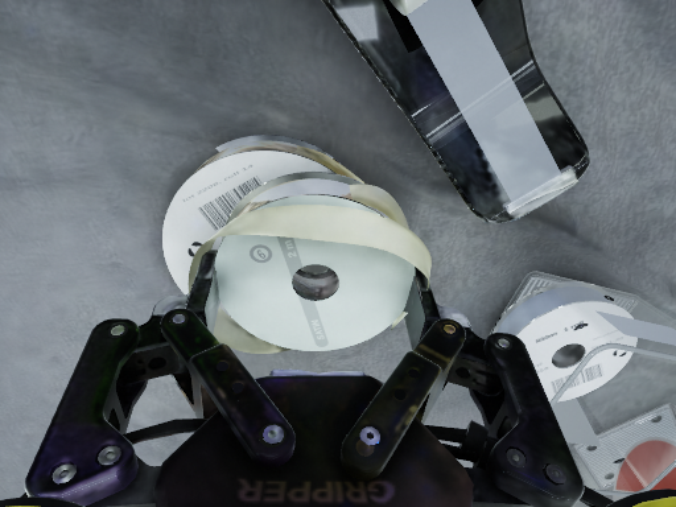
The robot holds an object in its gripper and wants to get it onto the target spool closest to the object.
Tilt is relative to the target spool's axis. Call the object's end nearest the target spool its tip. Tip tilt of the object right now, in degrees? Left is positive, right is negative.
-3°

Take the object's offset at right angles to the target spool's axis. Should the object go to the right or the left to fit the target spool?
It should go to the left.

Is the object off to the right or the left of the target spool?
It's off to the right.

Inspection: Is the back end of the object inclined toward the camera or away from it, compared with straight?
The back end is inclined 4° away from the camera.

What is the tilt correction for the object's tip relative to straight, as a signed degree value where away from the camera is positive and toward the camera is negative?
+4°

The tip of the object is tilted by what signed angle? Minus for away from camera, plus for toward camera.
+4°

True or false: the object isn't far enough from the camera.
True

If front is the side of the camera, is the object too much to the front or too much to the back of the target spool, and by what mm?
Too much to the front, 4.7 mm.

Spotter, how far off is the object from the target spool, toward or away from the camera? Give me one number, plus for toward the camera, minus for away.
+4.7 mm
